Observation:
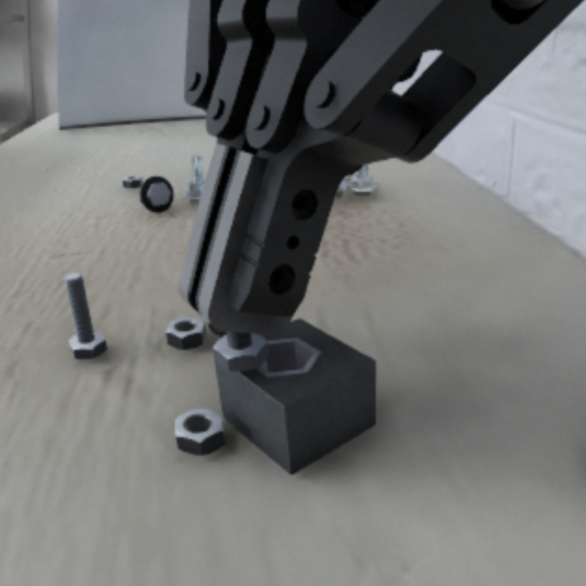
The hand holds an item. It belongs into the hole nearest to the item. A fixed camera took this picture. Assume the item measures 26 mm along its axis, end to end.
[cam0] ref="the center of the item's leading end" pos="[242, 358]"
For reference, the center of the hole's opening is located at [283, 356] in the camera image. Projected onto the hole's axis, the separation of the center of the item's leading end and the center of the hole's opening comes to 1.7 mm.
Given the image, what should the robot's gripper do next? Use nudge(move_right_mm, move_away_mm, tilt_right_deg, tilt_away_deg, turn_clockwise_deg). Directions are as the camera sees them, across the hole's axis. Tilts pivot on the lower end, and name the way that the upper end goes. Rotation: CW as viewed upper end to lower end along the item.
nudge(10.1, 2.3, 1, -1, 0)
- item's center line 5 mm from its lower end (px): [239, 340]
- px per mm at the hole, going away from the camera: 2.2
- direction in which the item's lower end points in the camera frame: [-0.02, 0.95, 0.32]
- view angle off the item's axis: 59°
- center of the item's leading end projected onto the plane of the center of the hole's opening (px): [242, 364]
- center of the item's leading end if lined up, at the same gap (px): [282, 350]
